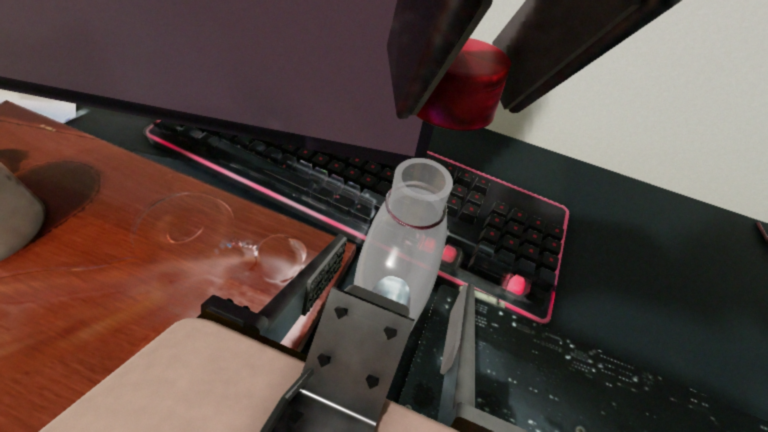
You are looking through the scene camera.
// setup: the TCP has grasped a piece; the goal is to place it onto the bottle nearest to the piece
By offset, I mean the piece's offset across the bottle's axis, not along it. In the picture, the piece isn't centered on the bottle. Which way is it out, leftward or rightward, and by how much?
Rightward, 2.4 mm
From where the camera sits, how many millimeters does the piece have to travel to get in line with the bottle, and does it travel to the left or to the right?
2.4 mm, to the left
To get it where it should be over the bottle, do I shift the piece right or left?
left
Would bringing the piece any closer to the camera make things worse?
No
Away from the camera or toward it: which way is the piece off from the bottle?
away
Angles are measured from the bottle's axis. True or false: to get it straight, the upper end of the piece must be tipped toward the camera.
True
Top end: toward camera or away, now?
away
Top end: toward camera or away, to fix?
toward
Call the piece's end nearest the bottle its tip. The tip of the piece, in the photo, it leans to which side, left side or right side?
right
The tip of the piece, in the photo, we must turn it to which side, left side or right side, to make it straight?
left
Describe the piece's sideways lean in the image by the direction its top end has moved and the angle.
Left, 4°
